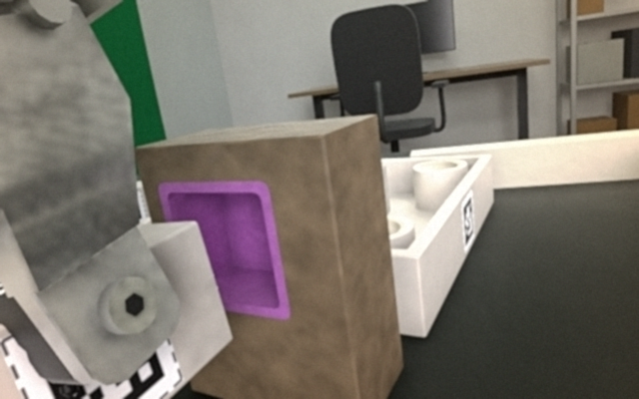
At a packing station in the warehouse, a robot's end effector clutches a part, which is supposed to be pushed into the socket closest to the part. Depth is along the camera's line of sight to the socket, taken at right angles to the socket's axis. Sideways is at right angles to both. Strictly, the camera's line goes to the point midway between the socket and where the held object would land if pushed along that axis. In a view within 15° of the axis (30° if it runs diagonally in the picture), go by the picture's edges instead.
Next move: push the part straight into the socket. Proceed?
Not yet. Twist the part 4.5° clockwise, as seen from its back end. Then slide it straight in.
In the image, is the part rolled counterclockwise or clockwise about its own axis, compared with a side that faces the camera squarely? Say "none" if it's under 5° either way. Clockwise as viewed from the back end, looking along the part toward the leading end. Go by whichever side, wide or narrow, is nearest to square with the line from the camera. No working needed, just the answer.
Clockwise
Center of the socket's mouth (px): (221, 249)
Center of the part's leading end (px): (171, 280)
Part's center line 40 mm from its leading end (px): (3, 389)
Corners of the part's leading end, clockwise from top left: (111, 225), (198, 219), (235, 339), (148, 330)
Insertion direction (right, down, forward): [0.47, -0.29, 0.83]
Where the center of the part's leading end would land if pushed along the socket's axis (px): (221, 250)
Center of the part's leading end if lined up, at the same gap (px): (171, 279)
